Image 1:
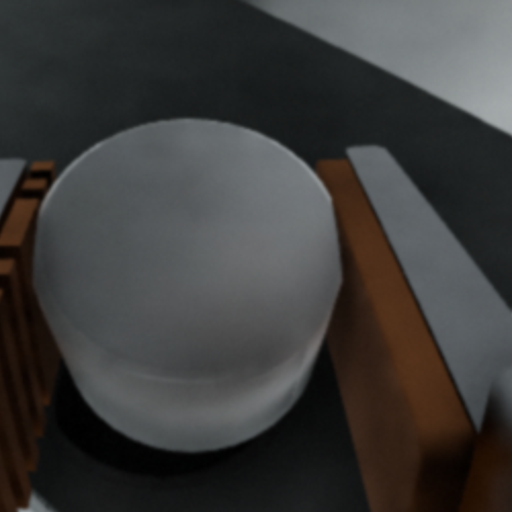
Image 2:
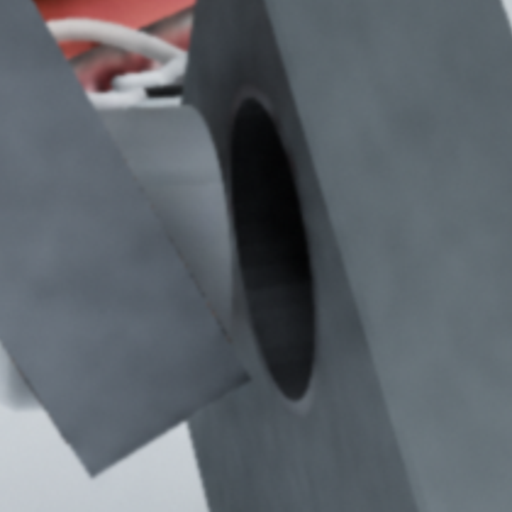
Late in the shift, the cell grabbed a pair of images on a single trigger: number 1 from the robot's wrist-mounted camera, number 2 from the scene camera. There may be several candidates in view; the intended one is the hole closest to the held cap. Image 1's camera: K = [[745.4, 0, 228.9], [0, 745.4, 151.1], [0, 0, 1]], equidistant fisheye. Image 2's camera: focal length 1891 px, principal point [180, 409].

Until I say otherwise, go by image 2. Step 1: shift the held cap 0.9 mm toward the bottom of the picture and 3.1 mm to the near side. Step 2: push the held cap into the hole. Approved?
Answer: No. Swing the held cap's tail end 5° toward the bottom of the picture and 3° to the far side, pivoting on its leading end. Then make that move, and guide it straight in.
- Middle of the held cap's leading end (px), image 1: [191, 328]
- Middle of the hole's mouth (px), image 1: [161, 359]
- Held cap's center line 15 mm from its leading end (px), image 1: [187, 255]
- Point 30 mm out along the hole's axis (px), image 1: [145, 173]
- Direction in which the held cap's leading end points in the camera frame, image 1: [-0.02, 0.61, 0.79]
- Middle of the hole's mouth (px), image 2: [270, 250]
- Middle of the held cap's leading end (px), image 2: [193, 252]
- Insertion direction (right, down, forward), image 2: [0.97, -0.17, 0.17]
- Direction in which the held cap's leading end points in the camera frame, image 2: [0.97, -0.08, 0.22]
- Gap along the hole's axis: 6.2 mm
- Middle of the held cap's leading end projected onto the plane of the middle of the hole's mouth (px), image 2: [260, 241]
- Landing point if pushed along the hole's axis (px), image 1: [191, 357]
